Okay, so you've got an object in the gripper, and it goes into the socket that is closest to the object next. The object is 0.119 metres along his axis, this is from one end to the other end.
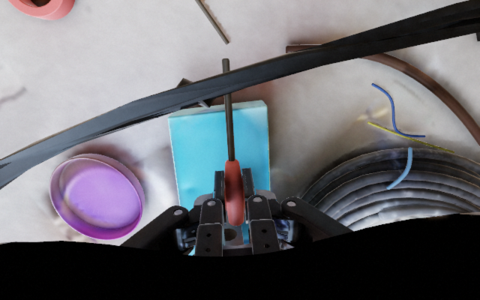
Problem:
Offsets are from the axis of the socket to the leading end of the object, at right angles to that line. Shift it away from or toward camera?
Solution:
Toward
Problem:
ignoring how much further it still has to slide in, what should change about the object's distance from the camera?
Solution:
make it closer
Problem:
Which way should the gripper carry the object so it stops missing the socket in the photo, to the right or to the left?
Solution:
It should carry it to the left.
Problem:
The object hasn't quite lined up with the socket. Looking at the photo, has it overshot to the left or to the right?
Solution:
It has overshot to the right.
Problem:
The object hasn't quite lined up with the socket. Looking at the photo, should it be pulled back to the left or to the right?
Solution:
It should be pulled back to the left.
